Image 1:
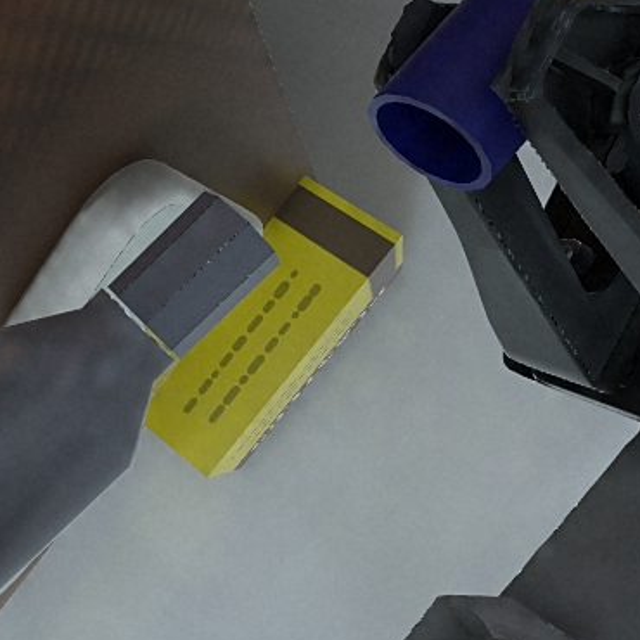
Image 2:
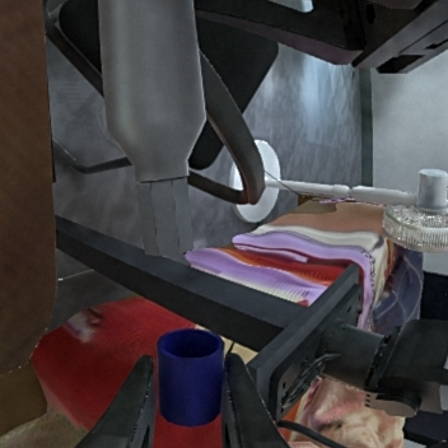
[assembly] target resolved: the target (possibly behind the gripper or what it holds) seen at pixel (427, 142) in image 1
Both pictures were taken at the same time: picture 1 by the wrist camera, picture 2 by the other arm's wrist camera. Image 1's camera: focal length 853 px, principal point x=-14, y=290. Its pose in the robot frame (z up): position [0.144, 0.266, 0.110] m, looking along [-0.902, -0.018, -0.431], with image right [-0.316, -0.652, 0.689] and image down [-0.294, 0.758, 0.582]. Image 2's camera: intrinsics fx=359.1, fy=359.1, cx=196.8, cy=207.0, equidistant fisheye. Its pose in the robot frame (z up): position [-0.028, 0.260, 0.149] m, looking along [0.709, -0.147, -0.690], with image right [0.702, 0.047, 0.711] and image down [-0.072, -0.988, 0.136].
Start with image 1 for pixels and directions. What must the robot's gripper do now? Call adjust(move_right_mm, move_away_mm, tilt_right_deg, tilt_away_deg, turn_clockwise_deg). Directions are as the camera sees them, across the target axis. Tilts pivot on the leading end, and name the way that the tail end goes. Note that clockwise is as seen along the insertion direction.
adjust(10.2, -0.9, 3, -6, 0)
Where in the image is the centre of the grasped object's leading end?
x=242, y=226
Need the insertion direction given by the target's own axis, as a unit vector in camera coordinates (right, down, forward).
[0.68, -0.74, 0.00]
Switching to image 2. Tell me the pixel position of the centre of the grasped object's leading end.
x=169, y=249
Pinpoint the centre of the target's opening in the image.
x=191, y=343
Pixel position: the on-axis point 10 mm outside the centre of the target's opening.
x=191, y=309
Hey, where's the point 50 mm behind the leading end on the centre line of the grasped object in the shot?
x=149, y=61
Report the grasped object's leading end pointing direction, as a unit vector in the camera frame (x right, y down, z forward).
[0.10, 0.99, 0.12]
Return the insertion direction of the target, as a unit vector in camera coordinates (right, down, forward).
[-0.02, 0.99, 0.12]
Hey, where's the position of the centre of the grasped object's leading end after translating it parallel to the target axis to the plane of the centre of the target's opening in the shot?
x=169, y=329
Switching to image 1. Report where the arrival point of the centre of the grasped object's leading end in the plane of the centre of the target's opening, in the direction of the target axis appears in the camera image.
x=361, y=97
